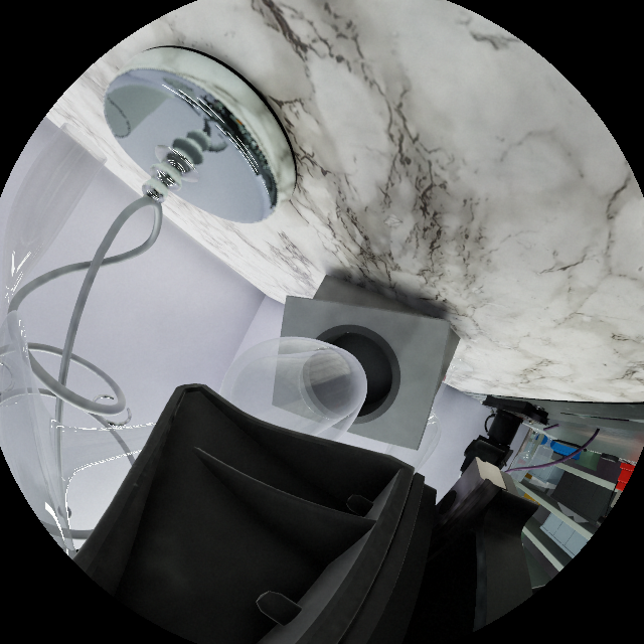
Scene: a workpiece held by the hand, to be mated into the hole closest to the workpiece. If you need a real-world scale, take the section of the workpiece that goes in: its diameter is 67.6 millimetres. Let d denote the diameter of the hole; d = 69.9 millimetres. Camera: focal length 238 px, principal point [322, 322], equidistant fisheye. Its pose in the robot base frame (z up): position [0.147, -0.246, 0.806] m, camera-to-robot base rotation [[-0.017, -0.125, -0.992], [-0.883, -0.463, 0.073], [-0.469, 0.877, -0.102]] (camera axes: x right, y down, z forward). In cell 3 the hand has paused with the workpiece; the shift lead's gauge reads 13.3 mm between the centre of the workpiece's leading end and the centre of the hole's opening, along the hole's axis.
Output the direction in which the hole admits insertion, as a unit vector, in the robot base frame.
[-0.92, -0.29, -0.28]

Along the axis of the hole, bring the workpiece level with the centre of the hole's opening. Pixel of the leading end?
[336, 380]

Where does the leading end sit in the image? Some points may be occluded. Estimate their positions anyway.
[330, 384]

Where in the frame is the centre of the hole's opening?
[348, 376]

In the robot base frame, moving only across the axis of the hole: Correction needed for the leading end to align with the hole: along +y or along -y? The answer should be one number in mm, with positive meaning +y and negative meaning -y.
-6.5

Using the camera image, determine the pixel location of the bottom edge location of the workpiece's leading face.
[328, 421]

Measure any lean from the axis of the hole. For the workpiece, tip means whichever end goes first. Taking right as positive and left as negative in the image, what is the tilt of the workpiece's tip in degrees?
2.5°

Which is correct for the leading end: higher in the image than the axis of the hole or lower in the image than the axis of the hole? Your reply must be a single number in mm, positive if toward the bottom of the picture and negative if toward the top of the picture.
4.6

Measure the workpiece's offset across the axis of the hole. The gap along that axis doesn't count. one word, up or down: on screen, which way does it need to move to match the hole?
up

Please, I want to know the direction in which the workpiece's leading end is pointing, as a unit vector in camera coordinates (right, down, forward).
[0.44, 0.09, 0.89]

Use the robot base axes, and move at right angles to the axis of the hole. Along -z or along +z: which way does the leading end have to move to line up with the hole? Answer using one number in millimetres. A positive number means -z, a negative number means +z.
8.1

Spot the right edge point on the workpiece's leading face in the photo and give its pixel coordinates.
[367, 388]

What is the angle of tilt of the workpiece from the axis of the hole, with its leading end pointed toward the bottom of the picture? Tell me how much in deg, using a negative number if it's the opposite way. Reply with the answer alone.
4.9

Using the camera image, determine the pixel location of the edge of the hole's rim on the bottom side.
[347, 416]

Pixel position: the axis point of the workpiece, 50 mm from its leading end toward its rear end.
[294, 396]
